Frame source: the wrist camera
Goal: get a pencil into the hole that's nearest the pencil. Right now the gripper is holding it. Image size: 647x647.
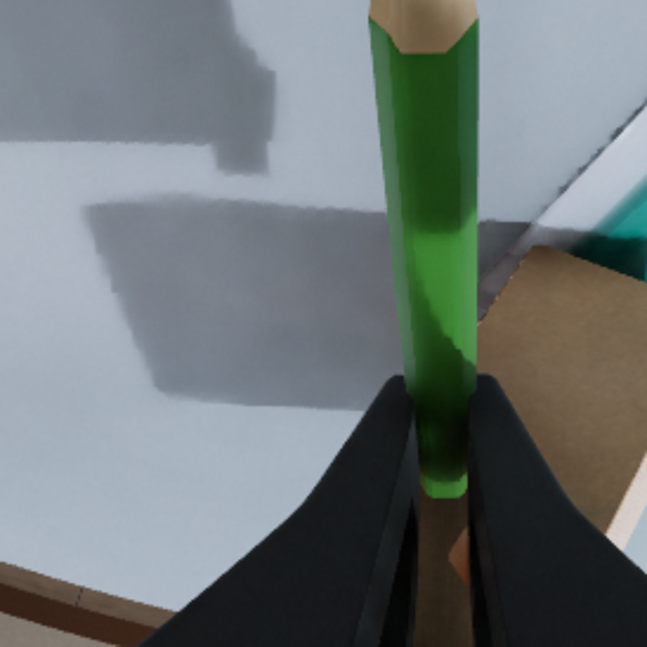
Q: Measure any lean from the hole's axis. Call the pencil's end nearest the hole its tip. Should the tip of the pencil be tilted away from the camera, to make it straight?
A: No

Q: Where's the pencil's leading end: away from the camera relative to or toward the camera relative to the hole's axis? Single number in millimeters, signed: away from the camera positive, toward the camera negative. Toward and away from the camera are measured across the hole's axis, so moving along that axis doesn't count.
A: 8.2

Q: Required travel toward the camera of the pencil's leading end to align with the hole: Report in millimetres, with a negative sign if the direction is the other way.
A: 8.2
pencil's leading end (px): (445, 475)
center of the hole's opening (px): (488, 555)
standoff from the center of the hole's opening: 9.1 mm
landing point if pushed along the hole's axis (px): (446, 504)
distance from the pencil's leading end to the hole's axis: 10.1 mm
